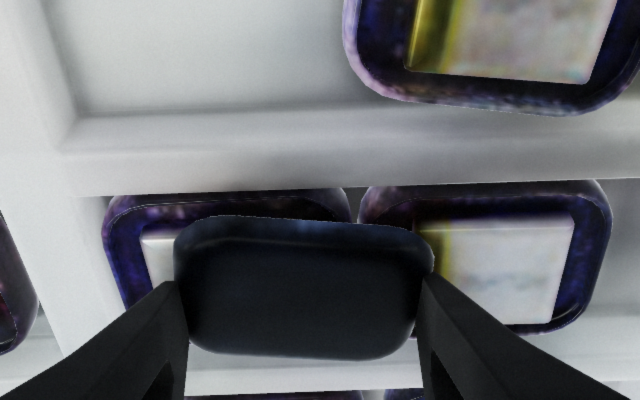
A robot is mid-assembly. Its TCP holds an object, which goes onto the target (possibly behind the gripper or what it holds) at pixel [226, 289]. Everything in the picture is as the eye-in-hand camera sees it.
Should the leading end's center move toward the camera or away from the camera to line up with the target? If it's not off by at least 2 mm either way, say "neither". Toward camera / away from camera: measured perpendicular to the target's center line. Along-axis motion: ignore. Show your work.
Leading end at (300, 292), target at (226, 289)
Gap along the axis ≈ 3.6 mm
Pushed straight on, it lands at (300, 279)
Its miss has a component of 15.9 px toward the camera
Scale that way ≈ 3.8 px/mm
Offset = 15.9 / 3.8 = 4.2 mm
Answer: Away
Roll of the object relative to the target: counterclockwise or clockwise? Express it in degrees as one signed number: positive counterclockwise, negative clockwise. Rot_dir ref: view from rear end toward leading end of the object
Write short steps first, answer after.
Across its leading end, its midline runs from (174, 285) to (422, 299)
Matched to the target, that would run from (177, 297) to (424, 286)
So it's rolled about 9° clockwise
Answer: -9
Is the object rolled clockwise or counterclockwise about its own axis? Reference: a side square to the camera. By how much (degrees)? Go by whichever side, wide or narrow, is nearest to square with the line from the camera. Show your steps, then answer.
Across its leading end, its midline runs from (174, 285) to (422, 299)
Square to the camera, that would run from (175, 291) to (423, 293)
So it's rolled about 4° clockwise
Answer: Clockwise, 4°
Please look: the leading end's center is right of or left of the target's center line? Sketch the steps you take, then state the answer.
Leading end at (300, 292), target at (226, 289)
Gap along the axis ≈ 3.6 mm
Pushed straight on, it lands at (300, 279)
Its miss has a component of 72.8 px right
Scale that way ≈ 5.22 px/mm
Offset = 72.8 / 5.22 = 13.9 mm
Answer: Right
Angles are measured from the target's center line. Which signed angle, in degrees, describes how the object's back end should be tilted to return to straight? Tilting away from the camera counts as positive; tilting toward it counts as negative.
-7°
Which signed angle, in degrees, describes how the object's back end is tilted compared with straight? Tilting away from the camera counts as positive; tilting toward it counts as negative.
+7°
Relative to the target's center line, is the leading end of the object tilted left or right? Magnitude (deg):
Left, 1°
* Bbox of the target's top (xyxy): [136, 231, 306, 339]
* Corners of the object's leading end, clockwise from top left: (168, 210), (446, 228), (402, 355), (179, 345)
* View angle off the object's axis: 52°
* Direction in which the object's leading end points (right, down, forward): [-0.01, -0.69, 0.73]
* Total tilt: 7°
